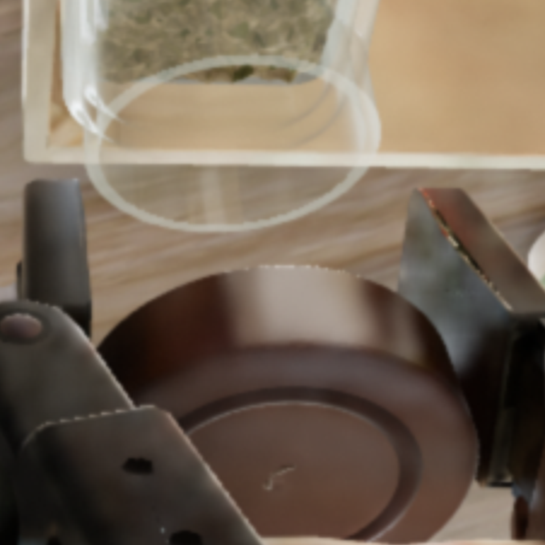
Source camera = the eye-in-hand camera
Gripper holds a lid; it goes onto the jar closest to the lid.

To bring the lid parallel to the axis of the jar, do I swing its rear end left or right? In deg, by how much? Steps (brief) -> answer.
Leading end at (262, 400)
10 mm back along its center line: (274, 467)
If it were straight, that would be at (271, 480)
The difference has a component of 3.9 px right
At about 8.9 px/mm, that's 3.9 / 8.9 = 0.4 mm
Its rear end leans asin(0.4 / 10) = 2° that way, so its leading end points left
=> Left, 2°
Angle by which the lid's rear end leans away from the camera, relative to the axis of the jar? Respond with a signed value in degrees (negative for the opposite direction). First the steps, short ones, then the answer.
If it were straight, the lid would be seen about 64° from end-on
It's seen about 49° from end-on
Its rear end leans 64 - 49 = 15° towards the camera, so its leading end points away from the camera
=> -15
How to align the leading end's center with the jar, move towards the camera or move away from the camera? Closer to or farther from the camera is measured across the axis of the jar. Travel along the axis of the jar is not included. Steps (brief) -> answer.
Leading end at (262, 400), jar at (231, 151)
Gap along the axis ≈ 33.4 mm
Pushed straight on, it lands at (235, 173)
Its miss has a component of 22.5 px away from the camera
Scale that way ≈ 4.43 px/mm
Offset = 22.5 / 4.43 = 5.1 mm
=> Towards
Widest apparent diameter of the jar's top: 296 px
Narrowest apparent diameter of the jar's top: 176 px
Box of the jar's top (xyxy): [86, 53, 380, 232]
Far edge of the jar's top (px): (240, 231)
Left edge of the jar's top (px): (85, 168)
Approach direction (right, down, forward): [-0.01, -0.81, 0.58]
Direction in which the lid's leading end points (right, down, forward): [-0.01, -0.62, 0.78]
